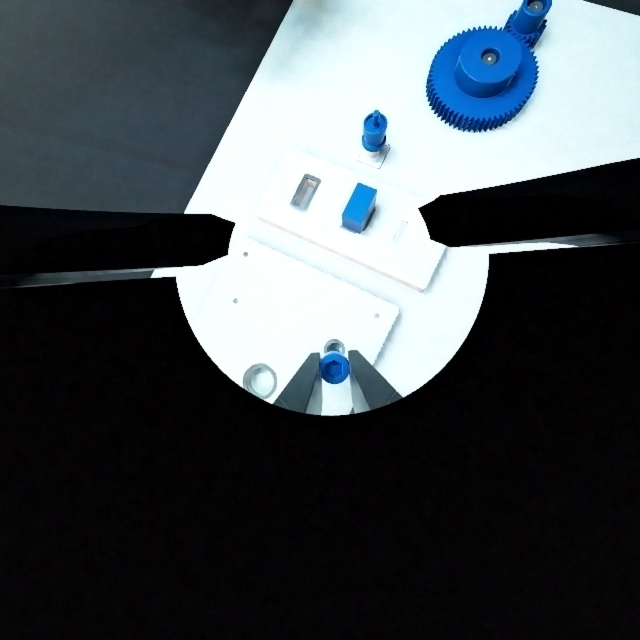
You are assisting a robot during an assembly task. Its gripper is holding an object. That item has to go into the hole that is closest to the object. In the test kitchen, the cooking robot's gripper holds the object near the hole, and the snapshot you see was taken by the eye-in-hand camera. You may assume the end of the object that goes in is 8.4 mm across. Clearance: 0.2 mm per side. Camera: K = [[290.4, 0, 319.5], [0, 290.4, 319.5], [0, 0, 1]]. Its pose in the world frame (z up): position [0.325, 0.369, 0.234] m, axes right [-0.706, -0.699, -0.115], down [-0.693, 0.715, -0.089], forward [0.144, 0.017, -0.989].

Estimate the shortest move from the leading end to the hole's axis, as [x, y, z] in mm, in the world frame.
[3.6, -1.4, 0.0]
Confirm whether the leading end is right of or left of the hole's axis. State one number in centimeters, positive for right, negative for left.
0.2
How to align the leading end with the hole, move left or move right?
Left
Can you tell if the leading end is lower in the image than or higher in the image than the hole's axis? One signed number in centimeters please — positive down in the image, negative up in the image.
0.4
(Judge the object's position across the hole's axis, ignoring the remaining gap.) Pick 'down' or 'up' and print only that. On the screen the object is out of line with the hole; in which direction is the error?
down
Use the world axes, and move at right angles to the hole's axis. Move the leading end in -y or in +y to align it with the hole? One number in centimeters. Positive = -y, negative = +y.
0.1
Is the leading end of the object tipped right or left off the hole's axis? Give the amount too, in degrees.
Left, 3°
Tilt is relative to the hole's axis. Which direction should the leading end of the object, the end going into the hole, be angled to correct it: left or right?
right
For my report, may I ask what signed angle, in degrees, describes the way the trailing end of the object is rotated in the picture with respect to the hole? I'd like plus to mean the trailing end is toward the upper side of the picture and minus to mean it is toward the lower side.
-7°
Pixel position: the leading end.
(334, 357)
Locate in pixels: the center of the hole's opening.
(334, 349)
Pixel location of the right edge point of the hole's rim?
(342, 349)
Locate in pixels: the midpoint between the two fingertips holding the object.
(332, 361)
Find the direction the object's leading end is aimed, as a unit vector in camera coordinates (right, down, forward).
[0.05, -0.02, 1.00]
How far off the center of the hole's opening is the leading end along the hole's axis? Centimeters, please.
Unclear from nearly end-on: roughly 1.7 to 3.5 cm. A side view would help.
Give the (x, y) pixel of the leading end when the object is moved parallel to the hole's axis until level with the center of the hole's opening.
(337, 355)
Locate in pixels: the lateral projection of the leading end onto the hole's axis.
(331, 350)
